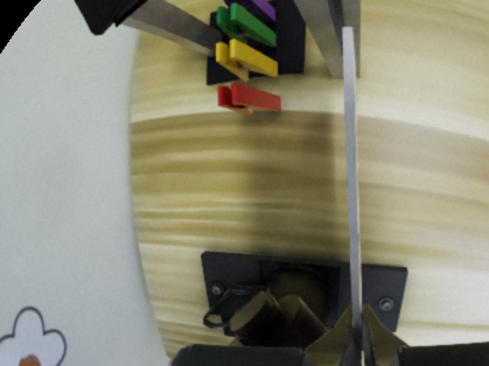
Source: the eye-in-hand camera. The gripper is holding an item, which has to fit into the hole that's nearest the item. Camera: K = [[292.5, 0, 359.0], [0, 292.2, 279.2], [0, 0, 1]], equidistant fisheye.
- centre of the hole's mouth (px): (341, 34)
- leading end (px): (351, 57)
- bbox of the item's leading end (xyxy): [342, 26, 356, 74]
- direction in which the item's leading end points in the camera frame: [-0.02, -0.87, -0.49]

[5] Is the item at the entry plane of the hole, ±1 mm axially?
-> no
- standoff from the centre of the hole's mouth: 15.9 mm
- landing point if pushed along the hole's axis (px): (350, 24)
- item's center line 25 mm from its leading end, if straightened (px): (352, 111)

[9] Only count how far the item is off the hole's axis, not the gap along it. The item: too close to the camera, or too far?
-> Too close

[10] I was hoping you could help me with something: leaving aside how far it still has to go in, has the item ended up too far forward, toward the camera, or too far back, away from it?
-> forward
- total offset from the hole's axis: 14.2 mm
